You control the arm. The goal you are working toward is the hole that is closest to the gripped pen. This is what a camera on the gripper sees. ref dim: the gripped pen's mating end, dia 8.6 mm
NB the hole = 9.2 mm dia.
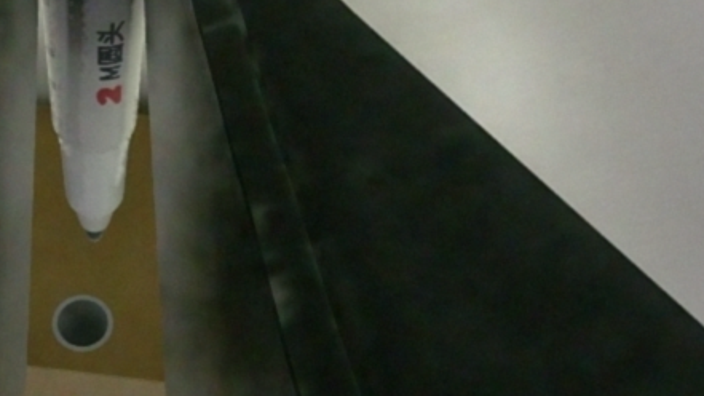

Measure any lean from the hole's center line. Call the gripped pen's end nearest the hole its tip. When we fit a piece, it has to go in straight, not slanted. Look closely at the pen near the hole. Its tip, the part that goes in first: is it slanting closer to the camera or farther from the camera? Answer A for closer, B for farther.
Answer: B
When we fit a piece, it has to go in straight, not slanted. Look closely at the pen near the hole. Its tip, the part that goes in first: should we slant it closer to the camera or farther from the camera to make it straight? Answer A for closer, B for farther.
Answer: A
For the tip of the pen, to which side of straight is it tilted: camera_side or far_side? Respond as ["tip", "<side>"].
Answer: ["tip", "far_side"]
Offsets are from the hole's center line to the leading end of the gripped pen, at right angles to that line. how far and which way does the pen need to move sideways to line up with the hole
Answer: 2.7 mm left
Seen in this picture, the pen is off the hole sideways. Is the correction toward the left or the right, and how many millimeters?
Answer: Toward the left, 2.7 mm
